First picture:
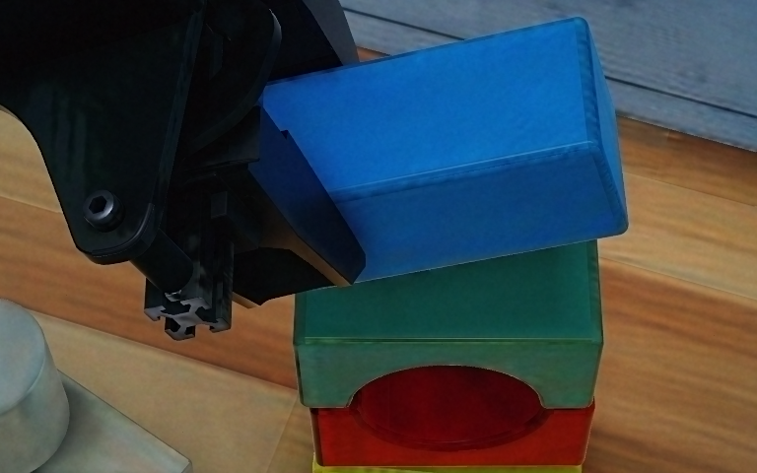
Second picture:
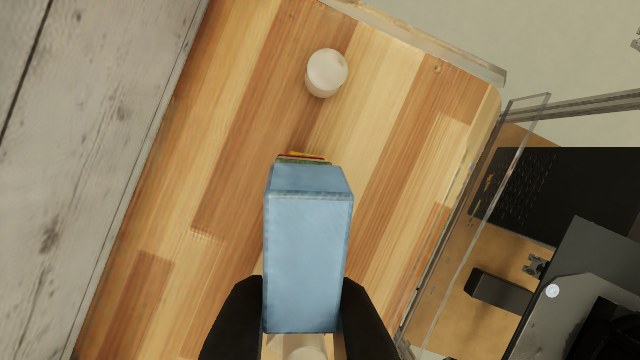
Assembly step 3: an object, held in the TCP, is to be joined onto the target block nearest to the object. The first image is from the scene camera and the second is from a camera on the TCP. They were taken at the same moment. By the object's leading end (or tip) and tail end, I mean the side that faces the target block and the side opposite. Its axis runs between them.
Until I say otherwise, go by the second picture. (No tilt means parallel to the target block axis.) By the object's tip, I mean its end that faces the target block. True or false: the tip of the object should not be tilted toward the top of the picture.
True
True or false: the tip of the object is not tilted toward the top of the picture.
False
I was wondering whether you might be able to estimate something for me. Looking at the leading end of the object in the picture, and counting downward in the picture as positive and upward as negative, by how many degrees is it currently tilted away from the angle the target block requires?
-16°
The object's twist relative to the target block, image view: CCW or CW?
CCW
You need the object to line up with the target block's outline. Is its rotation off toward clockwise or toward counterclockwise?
It's off toward counterclockwise.
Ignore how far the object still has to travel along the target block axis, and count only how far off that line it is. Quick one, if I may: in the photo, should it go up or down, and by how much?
Down, 1.9 mm
